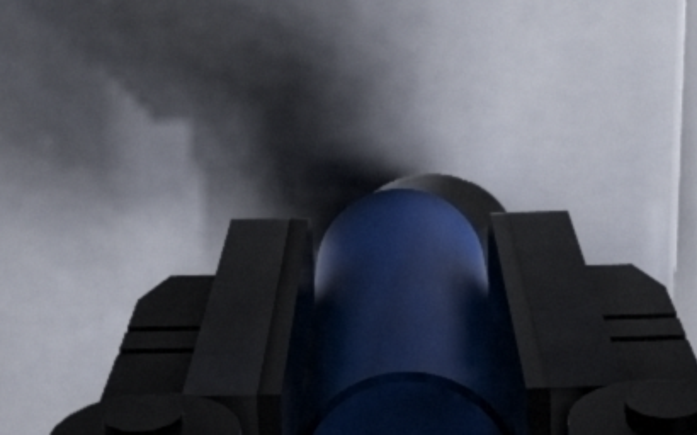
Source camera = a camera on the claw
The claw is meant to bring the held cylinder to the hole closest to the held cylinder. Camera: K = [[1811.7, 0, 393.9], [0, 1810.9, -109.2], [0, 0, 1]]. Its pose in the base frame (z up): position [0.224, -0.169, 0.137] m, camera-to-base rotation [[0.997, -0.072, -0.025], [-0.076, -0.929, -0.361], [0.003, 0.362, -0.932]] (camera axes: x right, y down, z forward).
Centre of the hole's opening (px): (430, 250)
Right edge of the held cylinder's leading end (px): (484, 266)
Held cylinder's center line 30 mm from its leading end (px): (404, 384)
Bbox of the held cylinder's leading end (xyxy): [316, 187, 483, 349]
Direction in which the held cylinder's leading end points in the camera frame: [-0.01, -0.10, 0.99]
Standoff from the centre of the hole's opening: 3 mm
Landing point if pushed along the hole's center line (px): (400, 251)

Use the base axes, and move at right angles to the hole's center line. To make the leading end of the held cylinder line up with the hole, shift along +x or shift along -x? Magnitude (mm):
+x, 3 mm

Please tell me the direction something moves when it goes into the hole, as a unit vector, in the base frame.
[0.00, 0.00, -1.00]

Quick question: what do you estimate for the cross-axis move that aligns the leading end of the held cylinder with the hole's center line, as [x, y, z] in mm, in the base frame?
[3.0, 0.0, 0.0]

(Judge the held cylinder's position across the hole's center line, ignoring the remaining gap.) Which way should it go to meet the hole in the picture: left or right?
Right

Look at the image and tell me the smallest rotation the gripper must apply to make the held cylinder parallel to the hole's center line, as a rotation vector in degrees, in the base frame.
[15, -1, 0]

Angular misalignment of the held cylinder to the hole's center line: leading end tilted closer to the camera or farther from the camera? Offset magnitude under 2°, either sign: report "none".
Farther

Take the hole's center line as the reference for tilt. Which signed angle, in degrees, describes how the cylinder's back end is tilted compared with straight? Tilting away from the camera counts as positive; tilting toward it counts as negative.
-15.4°

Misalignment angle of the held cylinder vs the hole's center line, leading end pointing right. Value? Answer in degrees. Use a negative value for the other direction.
-0.6

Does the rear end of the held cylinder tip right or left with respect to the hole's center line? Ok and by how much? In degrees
Right, 0.6°
